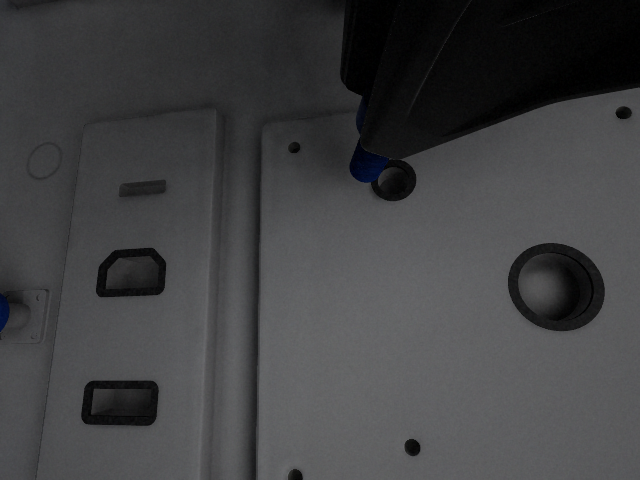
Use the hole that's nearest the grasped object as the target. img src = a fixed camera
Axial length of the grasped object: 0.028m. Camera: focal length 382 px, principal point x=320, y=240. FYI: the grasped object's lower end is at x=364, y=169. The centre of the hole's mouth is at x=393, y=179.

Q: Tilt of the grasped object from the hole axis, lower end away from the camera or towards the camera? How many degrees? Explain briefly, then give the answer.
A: Lower end at x=364, y=169
10 mm back along its center line: x=374, y=149
If it were straight, that would be at x=361, y=151
The difference has a component of 1.7 px away from the camera
At about 4.0 px/mm, that's 1.7 / 4.0 = 0.4 mm
Its top leans asin(0.4 / 10) = 2° that way, so its lower end points towards the camera
Answer: towards, 2 deg

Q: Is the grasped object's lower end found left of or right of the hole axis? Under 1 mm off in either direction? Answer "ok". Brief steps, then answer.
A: Lower end at x=364, y=169, hole at x=393, y=179
Gap along the axis ≈ 12.9 mm
Pushed straight in, it lands at x=367, y=187
Its miss has a component of 26.1 px left
Scale that way ≈ 3.55 px/mm
Offset = 26.1 / 3.55 = 7.4 mm
Answer: left

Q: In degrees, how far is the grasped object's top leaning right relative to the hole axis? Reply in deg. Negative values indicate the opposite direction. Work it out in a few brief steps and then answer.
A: Lower end at x=364, y=169
10 mm back along its center line: x=374, y=149
If it were straight, that would be at x=361, y=151
The difference has a component of 12.4 px right
At about 4.4 px/mm, that's 12.4 / 4.4 = 2.8 mm
Its top leans asin(2.8 / 10) = 16° that way, so its lower end points left
Answer: 16

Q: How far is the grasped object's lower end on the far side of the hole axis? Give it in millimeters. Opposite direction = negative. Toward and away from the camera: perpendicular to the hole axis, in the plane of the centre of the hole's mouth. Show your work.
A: Lower end at x=364, y=169, hole at x=393, y=179
Gap along the axis ≈ 12.9 mm
Pushed straight in, it lands at x=367, y=187
Its miss has a component of 5.1 px towards the camera
Scale that way ≈ 3.28 px/mm
Offset = 5.1 / 3.28 = 1.6 mm
Answer: -1.6
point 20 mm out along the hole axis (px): x=393, y=147
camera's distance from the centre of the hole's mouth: 11.2 cm
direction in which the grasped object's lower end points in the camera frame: [-0.10, 0.28, 0.95]
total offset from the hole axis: 7.5 mm
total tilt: 17 deg
